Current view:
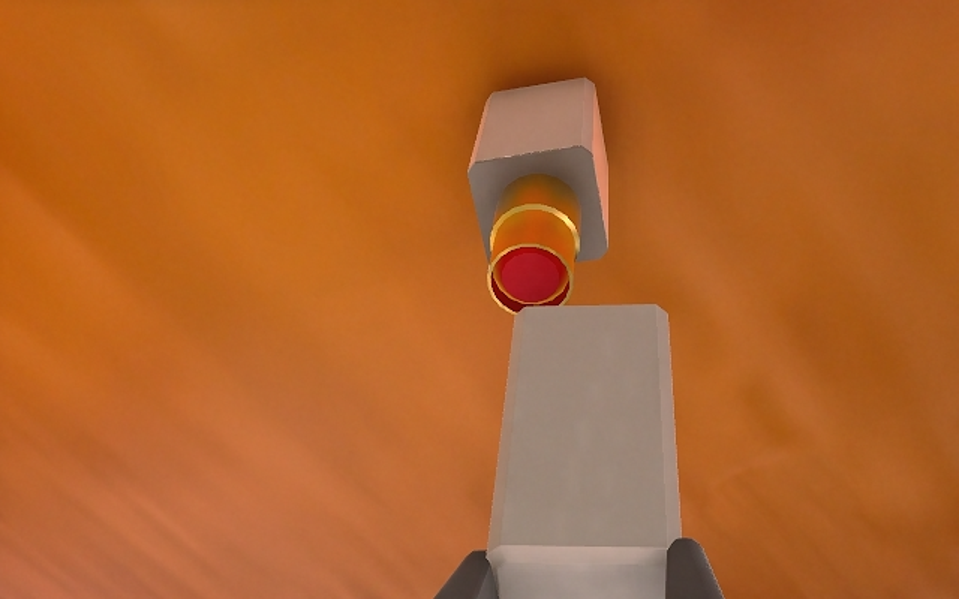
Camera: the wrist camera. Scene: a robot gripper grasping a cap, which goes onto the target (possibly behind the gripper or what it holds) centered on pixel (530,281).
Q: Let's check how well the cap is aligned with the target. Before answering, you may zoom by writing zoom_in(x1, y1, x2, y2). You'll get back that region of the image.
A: zoom_in(360, 39, 920, 599)
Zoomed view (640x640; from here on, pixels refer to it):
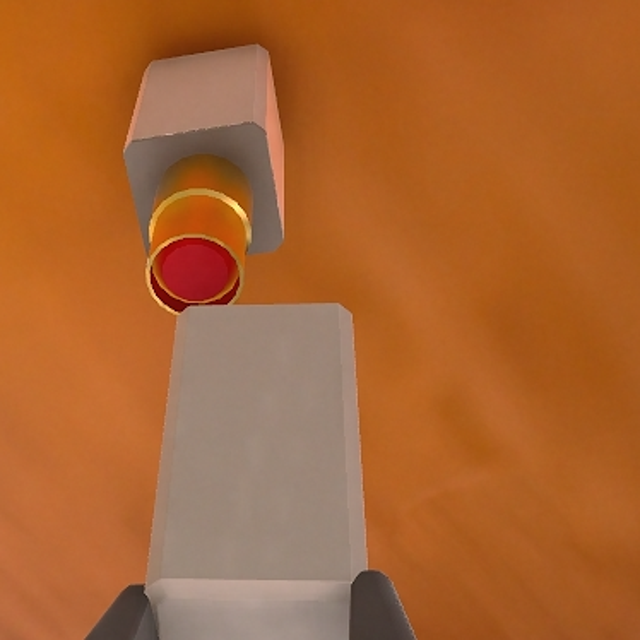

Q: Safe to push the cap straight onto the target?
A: Not yet. Swing the cap's rear end 6.4 degrees toward the viewer, pivoting on its leading end. Shift the cap 10 mm to the left and 6 mm toward the viewer. Then slide it straight on.

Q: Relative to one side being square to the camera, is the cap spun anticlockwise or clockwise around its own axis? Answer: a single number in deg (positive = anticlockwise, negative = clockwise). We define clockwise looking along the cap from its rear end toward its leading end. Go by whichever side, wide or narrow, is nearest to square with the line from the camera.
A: 3.1

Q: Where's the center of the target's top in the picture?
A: (194, 277)

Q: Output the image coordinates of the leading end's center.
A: (266, 371)

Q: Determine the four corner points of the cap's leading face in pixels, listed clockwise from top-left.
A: (175, 306), (352, 303), (351, 432), (188, 432)

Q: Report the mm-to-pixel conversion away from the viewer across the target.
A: 6.4

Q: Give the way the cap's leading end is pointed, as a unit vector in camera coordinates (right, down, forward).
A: [0.10, -0.61, 0.79]

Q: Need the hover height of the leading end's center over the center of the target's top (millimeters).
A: 13

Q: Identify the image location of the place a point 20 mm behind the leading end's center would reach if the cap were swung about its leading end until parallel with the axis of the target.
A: (264, 471)

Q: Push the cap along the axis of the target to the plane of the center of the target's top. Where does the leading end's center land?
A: (267, 318)
